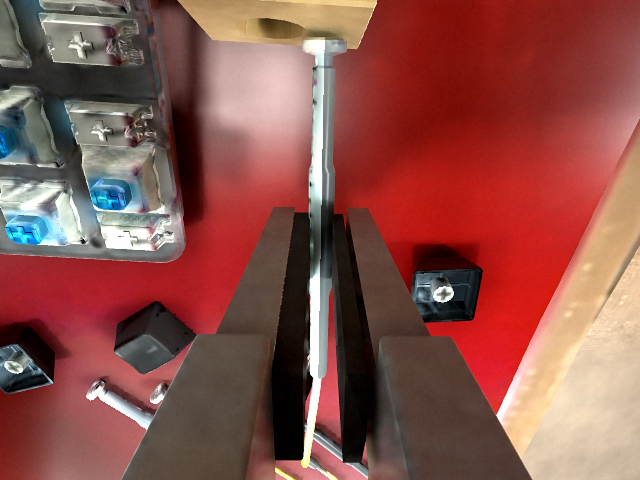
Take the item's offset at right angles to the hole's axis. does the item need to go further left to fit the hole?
yes
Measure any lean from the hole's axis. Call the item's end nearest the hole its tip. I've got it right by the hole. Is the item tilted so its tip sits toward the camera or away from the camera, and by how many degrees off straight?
Tip toward the camera, 12°
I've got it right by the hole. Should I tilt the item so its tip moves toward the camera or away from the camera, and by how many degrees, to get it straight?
Tip away from the camera, 12°
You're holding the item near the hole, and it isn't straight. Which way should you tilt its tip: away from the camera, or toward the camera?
away
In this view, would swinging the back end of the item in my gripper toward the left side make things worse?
No
